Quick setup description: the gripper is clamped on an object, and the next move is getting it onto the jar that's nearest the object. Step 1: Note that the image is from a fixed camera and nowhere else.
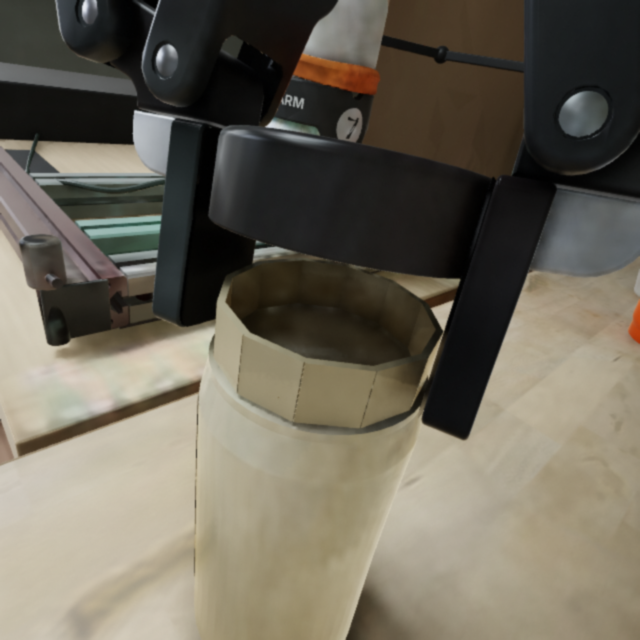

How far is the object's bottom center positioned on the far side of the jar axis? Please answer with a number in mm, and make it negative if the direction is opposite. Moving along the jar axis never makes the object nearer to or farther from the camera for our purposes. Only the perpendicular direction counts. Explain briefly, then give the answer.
Bottom at [343, 244], jar at [331, 302]
Gap along the axis ≈ 11.2 mm
Pushed straight on, it lands at [332, 298]
Its miss has a component of 4.8 px farther from the camera
Scale that way ≈ 2.28 px/mm
Offset = 4.8 / 2.28 = 2.1 mm
=> 2.1
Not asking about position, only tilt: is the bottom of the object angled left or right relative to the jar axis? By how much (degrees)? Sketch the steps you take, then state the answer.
Bottom at [343, 244]
10 mm back along its center line: [356, 188]
If it were straight, that would be at [355, 189]
The difference has a component of 1.0 px right
At about 5.73 px/mm, that's 1.0 / 5.73 = 0.2 mm
Its rear end leans asin(0.2 / 10) = 1° that way, so its bottom points left
=> 1° left
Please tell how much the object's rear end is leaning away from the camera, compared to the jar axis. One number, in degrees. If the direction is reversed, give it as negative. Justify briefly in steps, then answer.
If it were straight, the object would be seen about 71° from end-on
It's seen about 84° from end-on
Its rear end leans 84 - 71 = 13° farther from the camera, so its bottom points closer to the camera
=> 13
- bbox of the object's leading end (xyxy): [208, 214, 478, 282]
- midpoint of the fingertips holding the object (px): [310, 367]
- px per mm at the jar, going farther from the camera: 2.3
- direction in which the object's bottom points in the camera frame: [-0.21, 0.94, 0.28]
